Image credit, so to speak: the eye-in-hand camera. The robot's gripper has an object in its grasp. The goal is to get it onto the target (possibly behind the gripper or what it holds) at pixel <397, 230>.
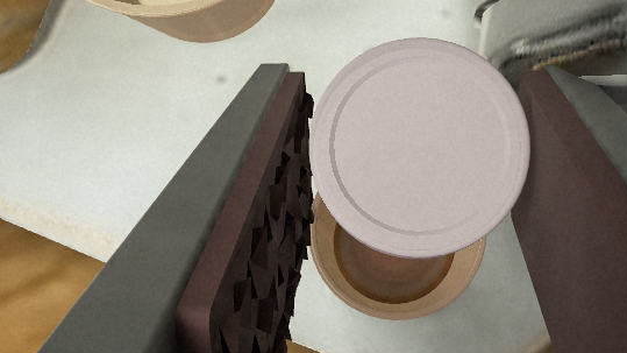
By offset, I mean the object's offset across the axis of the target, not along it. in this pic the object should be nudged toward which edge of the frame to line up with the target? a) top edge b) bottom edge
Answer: b
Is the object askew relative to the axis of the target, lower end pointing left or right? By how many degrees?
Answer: 0 deg
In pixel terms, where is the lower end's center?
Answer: [417, 153]
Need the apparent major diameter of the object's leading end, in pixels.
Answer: 211 px
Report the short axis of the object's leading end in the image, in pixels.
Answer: 208 px
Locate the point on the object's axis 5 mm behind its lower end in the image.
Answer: [419, 146]
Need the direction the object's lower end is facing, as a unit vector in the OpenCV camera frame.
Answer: [0.01, 0.08, 1.00]
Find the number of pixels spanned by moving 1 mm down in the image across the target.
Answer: 8.4
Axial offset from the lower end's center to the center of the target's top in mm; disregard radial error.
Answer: Hard to tell when looking along the axis: probably 1 to 12 mm. A side view would settle it.
